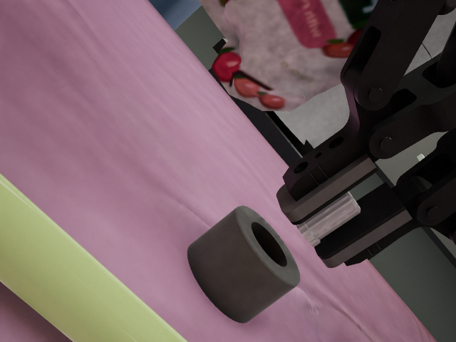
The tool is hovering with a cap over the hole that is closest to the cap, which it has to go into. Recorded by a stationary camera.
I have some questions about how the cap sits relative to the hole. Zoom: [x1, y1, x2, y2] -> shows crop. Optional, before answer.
[210, 120, 380, 290]
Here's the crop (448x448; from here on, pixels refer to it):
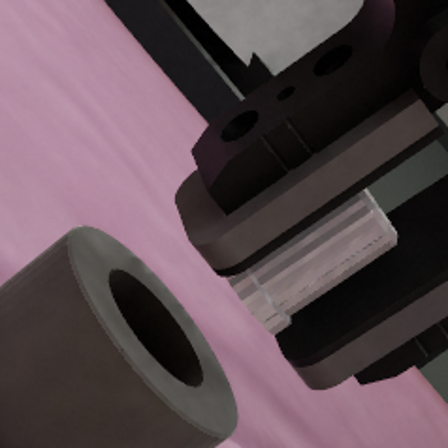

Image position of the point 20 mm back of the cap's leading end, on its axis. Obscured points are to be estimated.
[350, 207]

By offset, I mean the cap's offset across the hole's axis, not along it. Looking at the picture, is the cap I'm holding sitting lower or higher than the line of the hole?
lower

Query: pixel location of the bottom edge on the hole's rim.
[201, 385]

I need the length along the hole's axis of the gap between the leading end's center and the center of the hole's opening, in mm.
13.3 mm

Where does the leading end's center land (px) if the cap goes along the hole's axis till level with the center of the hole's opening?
[170, 335]

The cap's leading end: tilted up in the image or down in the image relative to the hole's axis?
up

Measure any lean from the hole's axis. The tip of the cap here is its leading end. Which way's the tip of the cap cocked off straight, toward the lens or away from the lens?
Toward

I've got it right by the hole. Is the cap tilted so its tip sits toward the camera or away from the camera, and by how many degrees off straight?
Tip toward the camera, 6°

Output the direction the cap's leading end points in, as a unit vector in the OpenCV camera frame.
[-0.80, 0.57, 0.16]

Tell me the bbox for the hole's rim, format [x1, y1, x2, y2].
[108, 268, 203, 387]

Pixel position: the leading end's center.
[238, 283]

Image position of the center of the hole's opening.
[156, 327]

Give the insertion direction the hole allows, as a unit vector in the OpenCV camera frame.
[-0.74, 0.61, 0.27]

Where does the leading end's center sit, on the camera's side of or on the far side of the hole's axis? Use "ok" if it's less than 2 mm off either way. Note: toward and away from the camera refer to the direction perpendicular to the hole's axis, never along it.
far side

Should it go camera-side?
Yes.
